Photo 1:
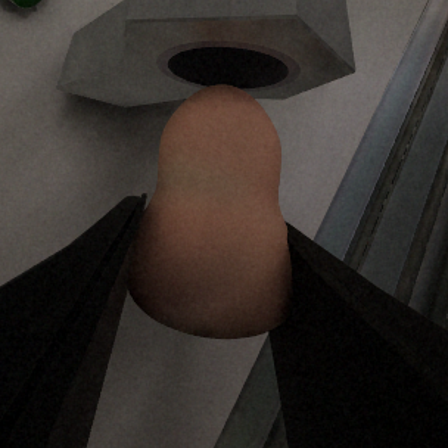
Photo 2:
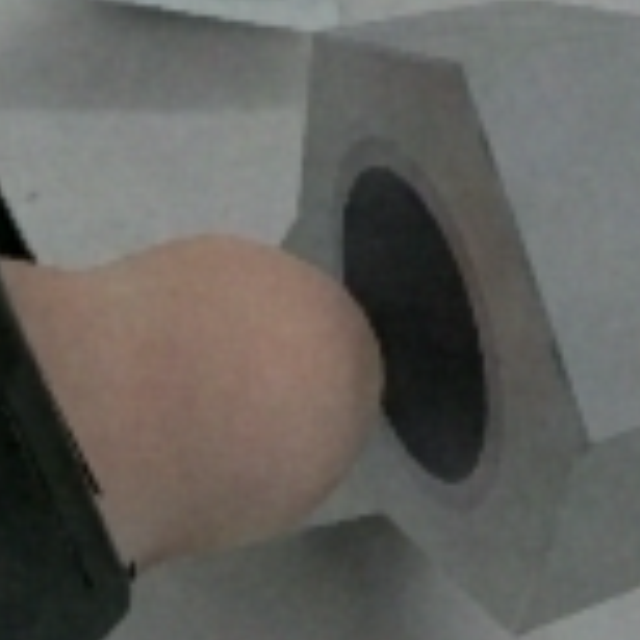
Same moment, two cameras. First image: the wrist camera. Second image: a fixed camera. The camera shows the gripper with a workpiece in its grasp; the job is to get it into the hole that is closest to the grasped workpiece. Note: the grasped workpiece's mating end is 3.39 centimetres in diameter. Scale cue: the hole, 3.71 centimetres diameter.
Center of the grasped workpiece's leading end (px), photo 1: x=224, y=85
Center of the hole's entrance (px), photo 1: x=226, y=71
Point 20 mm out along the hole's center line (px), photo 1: x=222, y=138
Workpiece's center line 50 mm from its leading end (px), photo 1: x=210, y=286
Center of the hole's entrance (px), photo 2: x=407, y=326
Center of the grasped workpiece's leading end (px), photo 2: x=376, y=347
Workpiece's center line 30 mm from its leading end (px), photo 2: x=121, y=417
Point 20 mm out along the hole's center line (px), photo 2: x=242, y=373
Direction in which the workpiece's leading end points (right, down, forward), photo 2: [0.90, -0.25, 0.37]
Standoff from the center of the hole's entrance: 3.8 mm
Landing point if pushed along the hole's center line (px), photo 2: x=406, y=339
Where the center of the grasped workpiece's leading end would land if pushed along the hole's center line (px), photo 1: x=225, y=73
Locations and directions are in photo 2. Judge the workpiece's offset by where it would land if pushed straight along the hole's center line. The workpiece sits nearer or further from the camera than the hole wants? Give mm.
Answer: Further, 1.4 mm.
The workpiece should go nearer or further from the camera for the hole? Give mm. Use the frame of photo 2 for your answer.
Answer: Nearer, 1.4 mm.
